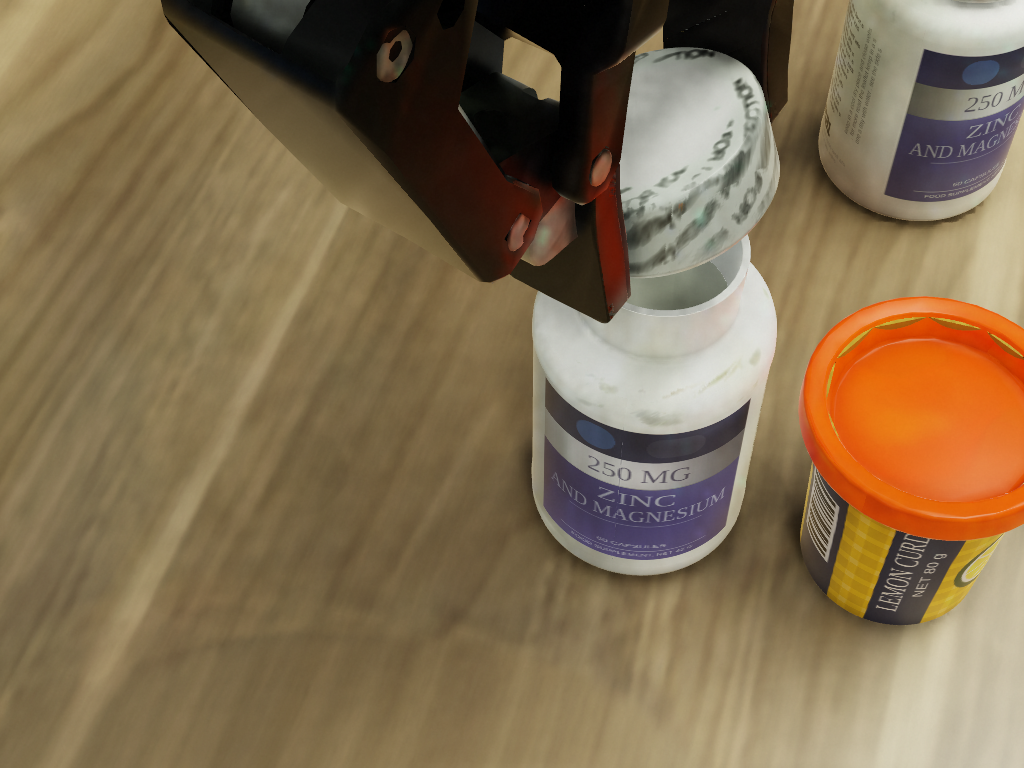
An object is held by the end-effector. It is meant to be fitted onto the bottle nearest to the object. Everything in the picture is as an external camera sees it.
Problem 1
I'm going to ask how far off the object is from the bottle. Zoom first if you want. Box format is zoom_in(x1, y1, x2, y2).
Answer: zoom_in(460, 70, 800, 410)
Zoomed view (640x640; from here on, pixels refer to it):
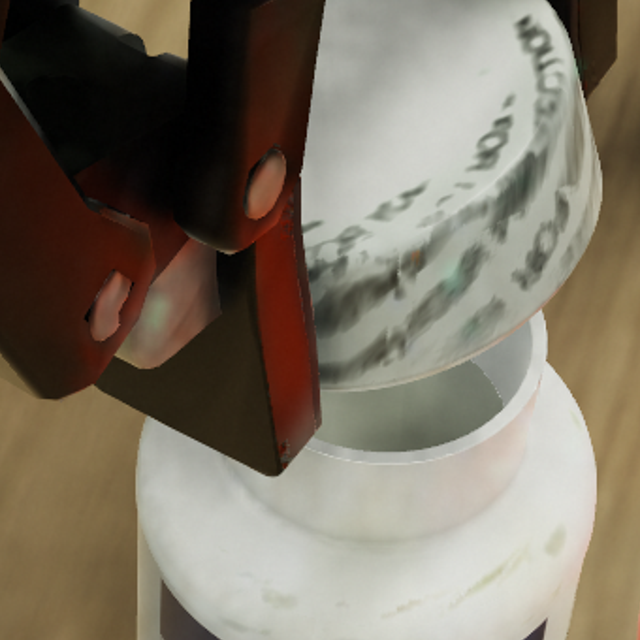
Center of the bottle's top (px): (380, 331)
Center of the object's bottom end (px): (393, 244)
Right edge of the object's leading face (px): (604, 209)
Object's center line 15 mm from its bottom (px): (347, 120)
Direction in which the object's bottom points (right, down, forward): [0.34, 0.63, 0.70]
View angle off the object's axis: 50°
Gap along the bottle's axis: 12.3 mm
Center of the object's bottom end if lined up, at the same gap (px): (390, 244)
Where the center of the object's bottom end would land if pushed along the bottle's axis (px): (384, 331)
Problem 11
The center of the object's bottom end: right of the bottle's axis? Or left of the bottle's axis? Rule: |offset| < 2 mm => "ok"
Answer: ok
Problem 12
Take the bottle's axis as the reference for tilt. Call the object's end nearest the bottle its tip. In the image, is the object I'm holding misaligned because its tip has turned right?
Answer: Yes
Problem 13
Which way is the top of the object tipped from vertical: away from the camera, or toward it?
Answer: away
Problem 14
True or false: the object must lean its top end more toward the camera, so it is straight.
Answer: True
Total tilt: 21°
